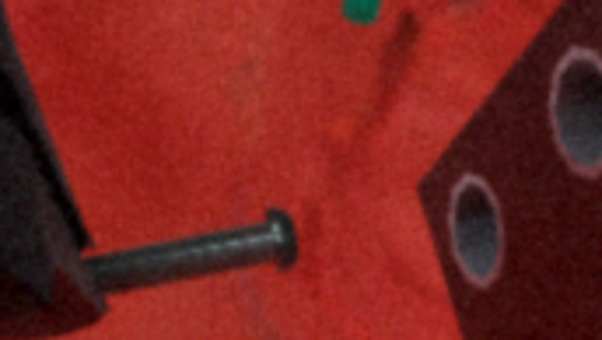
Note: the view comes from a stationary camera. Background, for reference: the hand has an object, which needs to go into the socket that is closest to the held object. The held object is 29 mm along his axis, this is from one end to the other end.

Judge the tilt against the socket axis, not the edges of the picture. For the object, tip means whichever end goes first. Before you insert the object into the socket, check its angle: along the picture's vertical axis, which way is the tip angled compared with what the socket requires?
Up
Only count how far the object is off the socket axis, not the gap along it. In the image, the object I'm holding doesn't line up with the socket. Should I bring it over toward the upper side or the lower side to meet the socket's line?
lower
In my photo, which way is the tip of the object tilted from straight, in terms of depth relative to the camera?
Toward the camera
